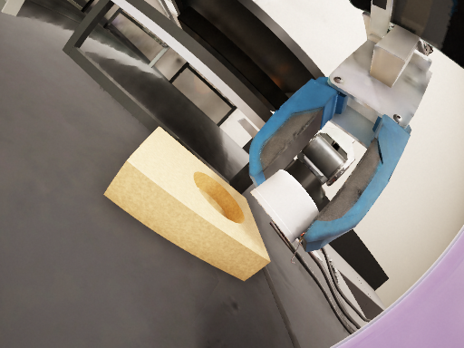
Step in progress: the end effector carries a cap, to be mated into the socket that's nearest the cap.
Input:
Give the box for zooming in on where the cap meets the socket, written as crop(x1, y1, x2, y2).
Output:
crop(140, 110, 350, 320)
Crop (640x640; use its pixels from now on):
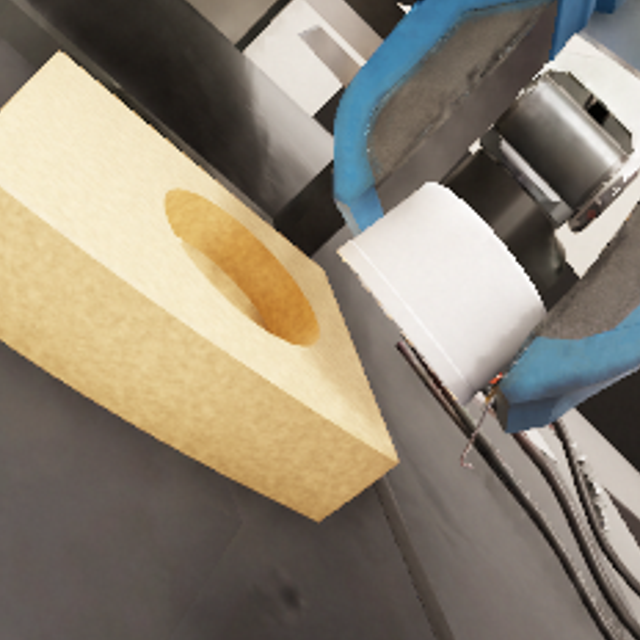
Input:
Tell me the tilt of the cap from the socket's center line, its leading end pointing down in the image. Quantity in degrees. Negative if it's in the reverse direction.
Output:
-5
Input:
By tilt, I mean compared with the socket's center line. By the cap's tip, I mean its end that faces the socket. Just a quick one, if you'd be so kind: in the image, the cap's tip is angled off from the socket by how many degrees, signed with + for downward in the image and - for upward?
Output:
-5°
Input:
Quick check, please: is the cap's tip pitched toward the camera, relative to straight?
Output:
Yes
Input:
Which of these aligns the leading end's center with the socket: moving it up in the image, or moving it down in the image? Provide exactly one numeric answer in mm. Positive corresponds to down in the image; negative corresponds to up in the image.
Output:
-31
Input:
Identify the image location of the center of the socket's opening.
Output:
[244, 264]
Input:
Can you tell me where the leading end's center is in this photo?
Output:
[399, 329]
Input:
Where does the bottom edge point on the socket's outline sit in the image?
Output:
[316, 342]
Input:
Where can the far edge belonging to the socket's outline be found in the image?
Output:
[272, 253]
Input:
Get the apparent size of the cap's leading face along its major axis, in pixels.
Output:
201
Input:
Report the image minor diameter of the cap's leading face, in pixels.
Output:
2
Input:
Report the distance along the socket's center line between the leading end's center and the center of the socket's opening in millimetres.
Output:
14 mm
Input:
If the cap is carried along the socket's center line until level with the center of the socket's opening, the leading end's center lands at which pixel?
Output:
[349, 373]
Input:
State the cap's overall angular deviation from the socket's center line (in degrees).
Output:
13
